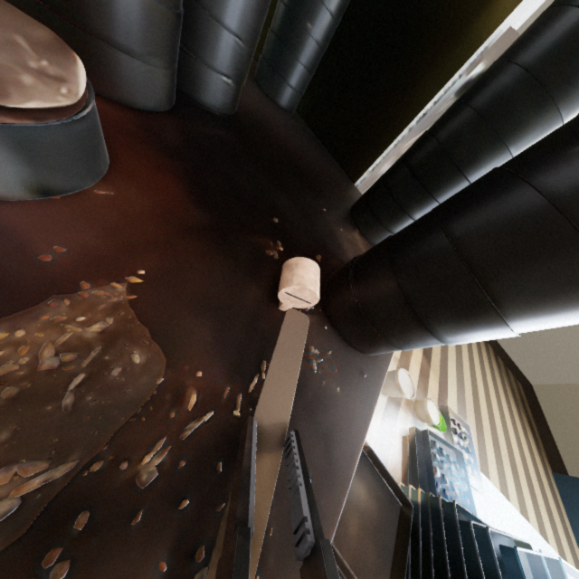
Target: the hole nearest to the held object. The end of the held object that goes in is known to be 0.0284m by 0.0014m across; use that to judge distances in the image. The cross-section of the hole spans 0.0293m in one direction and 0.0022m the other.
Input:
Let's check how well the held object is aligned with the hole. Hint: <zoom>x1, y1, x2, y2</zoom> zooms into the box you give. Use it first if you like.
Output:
<zoom>210, 260, 410, 460</zoom>
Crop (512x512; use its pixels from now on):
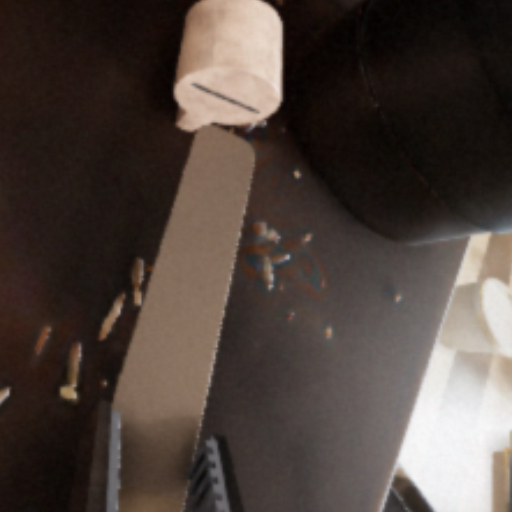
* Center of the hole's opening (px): [226, 98]
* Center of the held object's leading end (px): [229, 132]
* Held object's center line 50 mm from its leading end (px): [198, 254]
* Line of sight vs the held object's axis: 63°
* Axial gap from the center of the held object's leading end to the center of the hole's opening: 14.7 mm
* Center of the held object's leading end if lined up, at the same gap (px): [223, 129]
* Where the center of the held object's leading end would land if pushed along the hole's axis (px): [231, 102]
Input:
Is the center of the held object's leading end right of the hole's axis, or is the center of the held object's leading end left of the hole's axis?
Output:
Right
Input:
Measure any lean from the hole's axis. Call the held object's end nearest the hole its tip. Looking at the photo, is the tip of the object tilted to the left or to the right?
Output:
To the right.
